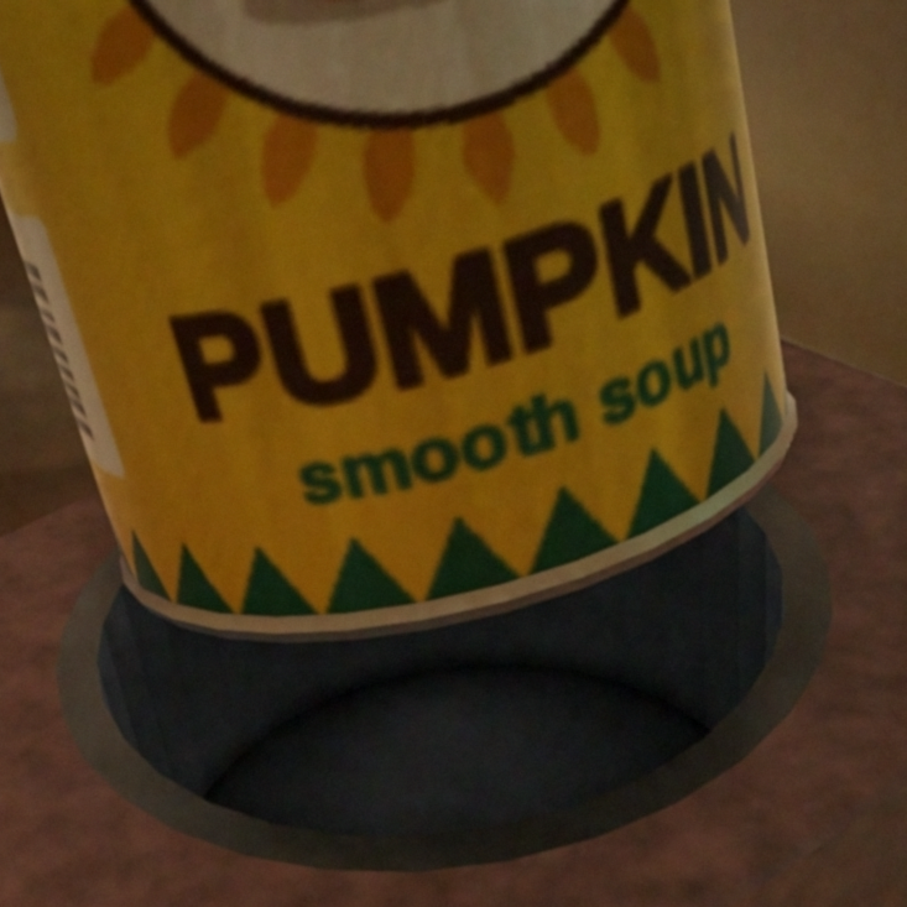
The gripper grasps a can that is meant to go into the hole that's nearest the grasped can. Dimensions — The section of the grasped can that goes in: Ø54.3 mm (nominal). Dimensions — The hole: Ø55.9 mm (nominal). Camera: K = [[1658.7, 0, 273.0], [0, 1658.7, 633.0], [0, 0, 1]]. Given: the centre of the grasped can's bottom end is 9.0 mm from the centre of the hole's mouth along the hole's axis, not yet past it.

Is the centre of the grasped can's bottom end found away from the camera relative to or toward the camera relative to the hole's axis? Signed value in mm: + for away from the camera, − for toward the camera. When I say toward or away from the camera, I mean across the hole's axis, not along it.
3.0

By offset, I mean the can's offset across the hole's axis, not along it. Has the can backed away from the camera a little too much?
Yes

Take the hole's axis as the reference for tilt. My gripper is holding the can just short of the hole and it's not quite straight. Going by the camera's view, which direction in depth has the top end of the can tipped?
Away from the camera

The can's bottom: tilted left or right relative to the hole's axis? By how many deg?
Right, 6 degrees

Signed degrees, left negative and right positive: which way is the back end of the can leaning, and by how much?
-6°

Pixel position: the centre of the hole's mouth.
[429, 598]

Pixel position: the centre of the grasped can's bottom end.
[447, 482]

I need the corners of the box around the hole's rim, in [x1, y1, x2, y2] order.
[100, 424, 784, 834]

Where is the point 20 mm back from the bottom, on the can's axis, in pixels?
[389, 241]

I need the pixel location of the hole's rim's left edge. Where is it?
[98, 643]

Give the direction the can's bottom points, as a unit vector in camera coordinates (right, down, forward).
[0.26, 0.88, 0.40]

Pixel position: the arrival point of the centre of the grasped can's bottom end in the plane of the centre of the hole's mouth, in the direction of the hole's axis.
[459, 573]
